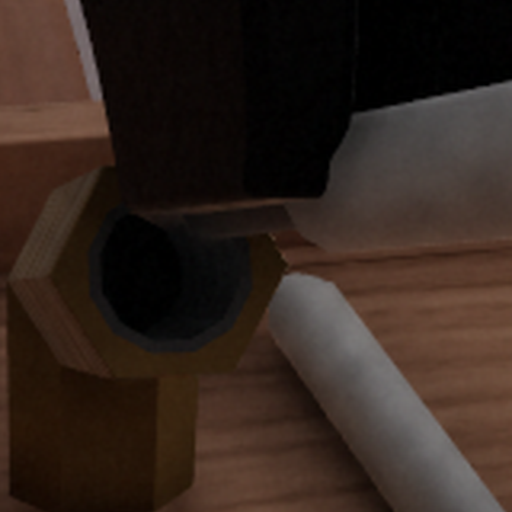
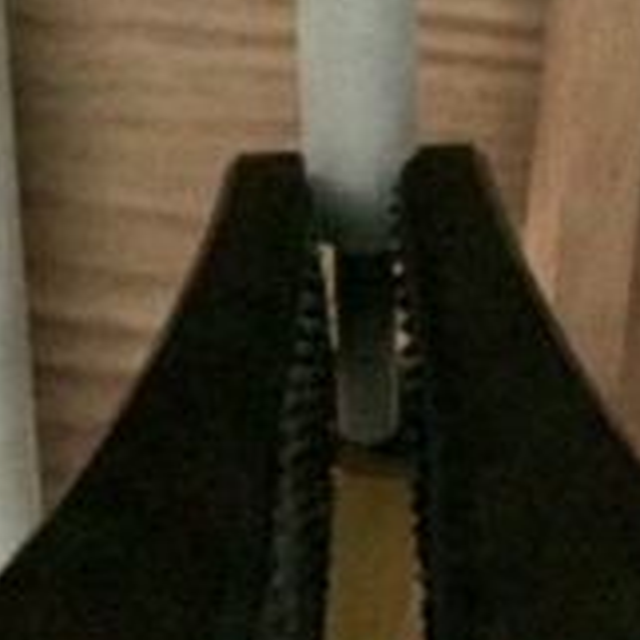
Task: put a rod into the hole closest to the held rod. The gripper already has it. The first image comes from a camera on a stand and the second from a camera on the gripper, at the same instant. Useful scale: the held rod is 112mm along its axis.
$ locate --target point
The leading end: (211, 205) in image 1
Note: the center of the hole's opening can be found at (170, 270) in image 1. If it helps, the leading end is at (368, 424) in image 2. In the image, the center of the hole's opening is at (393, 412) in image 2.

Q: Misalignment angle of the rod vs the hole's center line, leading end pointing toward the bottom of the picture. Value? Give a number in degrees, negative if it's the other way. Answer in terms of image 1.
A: 1
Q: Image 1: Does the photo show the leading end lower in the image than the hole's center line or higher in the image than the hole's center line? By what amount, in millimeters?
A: Higher, 4 mm
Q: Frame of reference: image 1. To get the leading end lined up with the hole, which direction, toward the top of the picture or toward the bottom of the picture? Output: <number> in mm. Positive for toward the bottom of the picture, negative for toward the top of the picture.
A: 4
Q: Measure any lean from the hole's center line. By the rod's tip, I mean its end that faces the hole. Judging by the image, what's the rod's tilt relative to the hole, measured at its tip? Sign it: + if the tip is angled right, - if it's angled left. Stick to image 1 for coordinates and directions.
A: -12°
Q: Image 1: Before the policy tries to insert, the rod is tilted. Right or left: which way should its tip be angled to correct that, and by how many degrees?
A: Right, 12 degrees
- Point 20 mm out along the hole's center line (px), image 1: (214, 266)
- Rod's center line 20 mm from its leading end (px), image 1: (327, 188)
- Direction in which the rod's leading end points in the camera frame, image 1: [-0.36, -0.11, 0.93]
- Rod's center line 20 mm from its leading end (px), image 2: (363, 239)
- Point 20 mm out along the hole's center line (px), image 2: (447, 235)
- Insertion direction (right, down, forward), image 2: [-0.26, 0.70, 0.66]
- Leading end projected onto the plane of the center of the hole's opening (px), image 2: (361, 448)
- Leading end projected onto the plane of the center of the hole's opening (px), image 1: (204, 206)
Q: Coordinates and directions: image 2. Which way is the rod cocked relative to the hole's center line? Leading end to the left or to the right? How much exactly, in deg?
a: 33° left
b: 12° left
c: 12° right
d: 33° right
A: c
